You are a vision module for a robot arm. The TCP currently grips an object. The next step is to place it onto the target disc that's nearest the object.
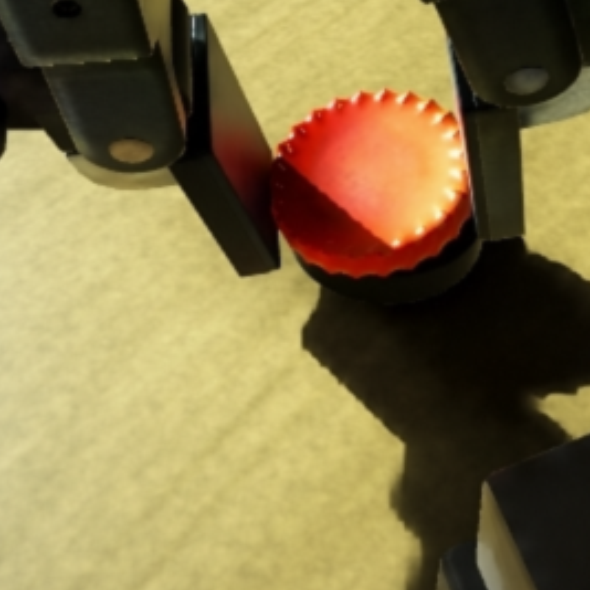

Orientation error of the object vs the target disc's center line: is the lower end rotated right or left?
Right

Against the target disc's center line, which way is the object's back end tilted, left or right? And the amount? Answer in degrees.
10.5 degrees left

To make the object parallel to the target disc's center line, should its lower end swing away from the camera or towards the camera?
Towards

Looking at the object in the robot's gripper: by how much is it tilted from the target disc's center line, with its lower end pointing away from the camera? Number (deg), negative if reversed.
10.9

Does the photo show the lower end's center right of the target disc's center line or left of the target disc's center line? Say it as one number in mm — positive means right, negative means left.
-1.7

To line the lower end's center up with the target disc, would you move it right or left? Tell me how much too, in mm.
1.7 mm right

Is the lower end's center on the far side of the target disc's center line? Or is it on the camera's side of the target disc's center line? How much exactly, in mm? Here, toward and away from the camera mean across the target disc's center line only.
4.0 mm to the camera's side
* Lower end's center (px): [375, 192]
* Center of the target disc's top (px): [386, 203]
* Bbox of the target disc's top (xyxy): [286, 140, 484, 276]
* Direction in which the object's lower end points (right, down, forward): [0.21, 0.55, 0.81]
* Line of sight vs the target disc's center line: 46.6 degrees
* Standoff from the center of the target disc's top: 6.2 mm
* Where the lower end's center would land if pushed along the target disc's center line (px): [374, 220]
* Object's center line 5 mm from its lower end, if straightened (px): [375, 168]
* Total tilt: 15.1 degrees
